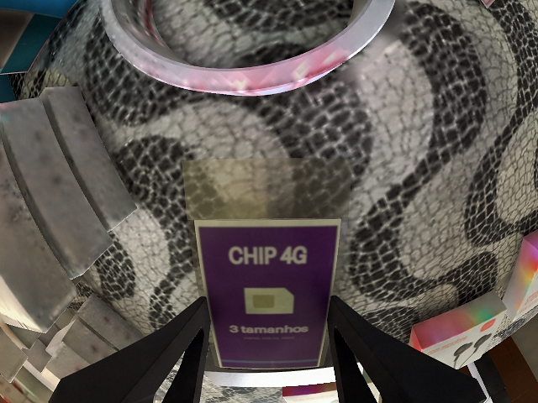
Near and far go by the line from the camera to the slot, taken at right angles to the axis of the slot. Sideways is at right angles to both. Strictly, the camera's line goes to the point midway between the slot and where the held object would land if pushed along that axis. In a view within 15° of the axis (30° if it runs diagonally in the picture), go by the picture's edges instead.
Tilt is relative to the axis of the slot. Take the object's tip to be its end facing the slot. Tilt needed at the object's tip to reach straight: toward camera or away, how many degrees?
Away, 2°
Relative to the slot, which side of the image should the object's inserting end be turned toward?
Right
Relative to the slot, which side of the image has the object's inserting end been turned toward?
Left
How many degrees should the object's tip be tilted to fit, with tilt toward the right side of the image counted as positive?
14°
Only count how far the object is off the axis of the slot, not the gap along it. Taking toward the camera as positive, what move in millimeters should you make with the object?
-9.4 mm
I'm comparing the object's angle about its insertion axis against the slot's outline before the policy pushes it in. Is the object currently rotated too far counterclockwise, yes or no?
Yes.
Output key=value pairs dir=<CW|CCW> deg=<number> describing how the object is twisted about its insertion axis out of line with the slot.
dir=CCW deg=5
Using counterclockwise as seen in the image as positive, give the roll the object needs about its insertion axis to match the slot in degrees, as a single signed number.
-5
